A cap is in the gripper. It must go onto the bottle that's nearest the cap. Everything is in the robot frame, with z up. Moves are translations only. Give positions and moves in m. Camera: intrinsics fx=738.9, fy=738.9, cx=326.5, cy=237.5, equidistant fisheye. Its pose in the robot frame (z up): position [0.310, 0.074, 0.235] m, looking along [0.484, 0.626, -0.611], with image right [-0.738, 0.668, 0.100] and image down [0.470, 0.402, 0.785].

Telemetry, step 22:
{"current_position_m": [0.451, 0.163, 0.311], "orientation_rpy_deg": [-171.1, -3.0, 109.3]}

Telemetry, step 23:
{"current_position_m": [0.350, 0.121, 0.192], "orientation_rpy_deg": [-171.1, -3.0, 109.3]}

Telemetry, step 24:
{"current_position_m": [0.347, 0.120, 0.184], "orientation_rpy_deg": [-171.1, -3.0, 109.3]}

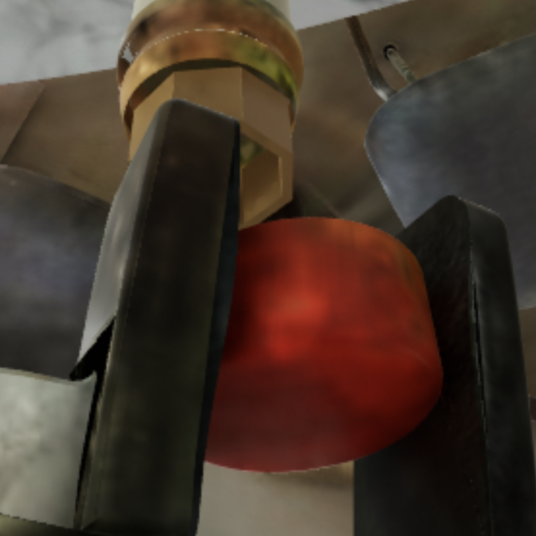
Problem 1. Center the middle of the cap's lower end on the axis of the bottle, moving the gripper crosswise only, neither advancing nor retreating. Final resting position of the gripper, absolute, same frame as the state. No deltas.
[0.356, 0.118, 0.184]
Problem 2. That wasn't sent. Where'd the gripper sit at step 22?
[0.451, 0.163, 0.311]
